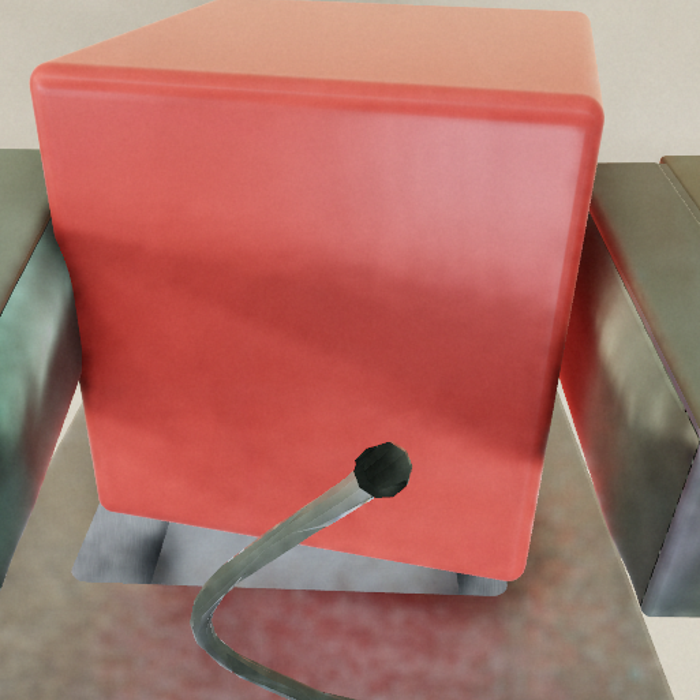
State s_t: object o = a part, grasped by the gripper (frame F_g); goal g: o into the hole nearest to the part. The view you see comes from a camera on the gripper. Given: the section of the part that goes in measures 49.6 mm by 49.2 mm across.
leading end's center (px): [345, 432]
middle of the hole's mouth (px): [299, 459]
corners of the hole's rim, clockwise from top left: [157, 366], [464, 373], [509, 596], [66, 581]
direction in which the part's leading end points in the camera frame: [0.00, 0.85, 0.53]
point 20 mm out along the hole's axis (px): [297, 332]
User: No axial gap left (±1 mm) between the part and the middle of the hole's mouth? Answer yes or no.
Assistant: no
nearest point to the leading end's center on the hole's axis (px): [299, 424]
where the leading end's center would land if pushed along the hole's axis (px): [344, 468]
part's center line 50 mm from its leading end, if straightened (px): [352, 32]
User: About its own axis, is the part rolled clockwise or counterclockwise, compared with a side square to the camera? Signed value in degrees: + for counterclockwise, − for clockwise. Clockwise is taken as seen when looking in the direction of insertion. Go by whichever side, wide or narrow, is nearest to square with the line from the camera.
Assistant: -12
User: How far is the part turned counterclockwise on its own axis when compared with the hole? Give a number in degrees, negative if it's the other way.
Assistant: -11
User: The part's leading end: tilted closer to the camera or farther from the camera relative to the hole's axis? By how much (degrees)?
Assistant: 0°
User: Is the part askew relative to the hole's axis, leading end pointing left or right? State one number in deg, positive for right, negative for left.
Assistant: 0
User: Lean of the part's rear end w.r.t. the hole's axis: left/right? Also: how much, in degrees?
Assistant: 0°
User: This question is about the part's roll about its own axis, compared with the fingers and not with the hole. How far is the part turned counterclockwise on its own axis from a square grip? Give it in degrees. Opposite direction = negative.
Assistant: -13
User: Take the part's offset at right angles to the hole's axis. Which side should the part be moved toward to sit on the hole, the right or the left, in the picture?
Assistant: left
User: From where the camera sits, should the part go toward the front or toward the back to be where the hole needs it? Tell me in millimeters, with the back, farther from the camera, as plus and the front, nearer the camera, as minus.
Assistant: +2.1 mm
